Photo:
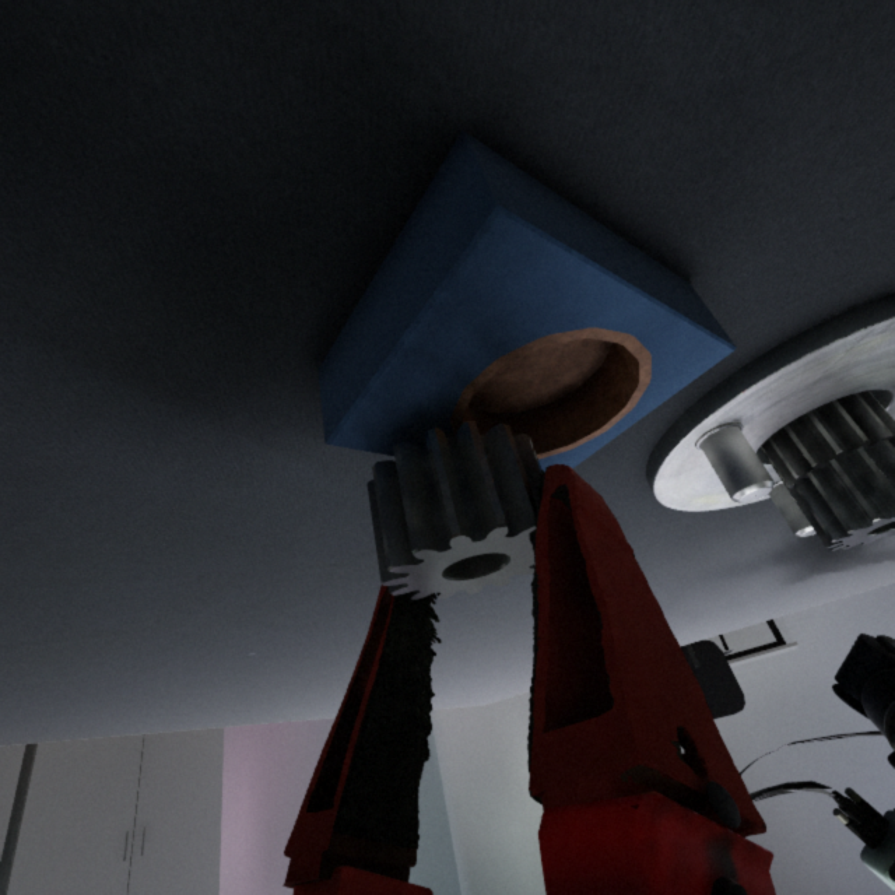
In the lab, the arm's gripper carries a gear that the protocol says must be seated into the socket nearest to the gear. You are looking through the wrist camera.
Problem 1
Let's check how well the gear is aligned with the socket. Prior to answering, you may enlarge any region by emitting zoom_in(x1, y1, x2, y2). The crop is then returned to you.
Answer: zoom_in(170, 230, 720, 780)
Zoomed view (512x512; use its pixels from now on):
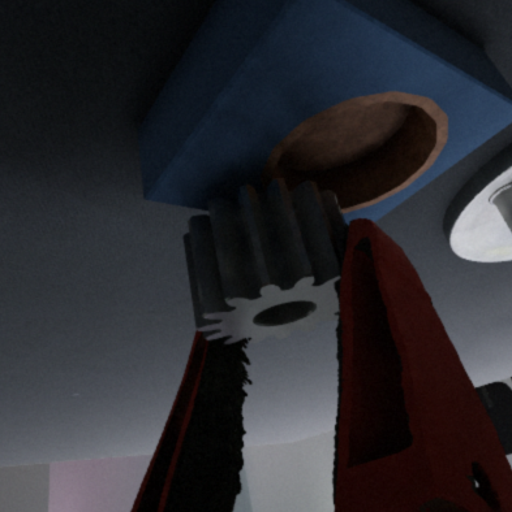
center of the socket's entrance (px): (354, 164)
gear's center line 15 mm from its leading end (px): (275, 275)
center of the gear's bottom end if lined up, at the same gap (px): (360, 179)
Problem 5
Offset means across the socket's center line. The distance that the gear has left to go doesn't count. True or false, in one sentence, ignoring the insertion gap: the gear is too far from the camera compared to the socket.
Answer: True, it is too far from the camera.
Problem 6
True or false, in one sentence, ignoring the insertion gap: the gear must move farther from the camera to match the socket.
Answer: False, it must not move farther from the camera.
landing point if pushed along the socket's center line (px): (258, 210)
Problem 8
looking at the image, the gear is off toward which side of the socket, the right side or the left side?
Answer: the left side
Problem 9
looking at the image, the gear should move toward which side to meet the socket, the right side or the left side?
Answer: the right side
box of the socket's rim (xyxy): [272, 102, 436, 210]
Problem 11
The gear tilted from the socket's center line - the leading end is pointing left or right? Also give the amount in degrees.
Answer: 0 degrees
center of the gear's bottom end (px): (262, 224)
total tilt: 1 degree
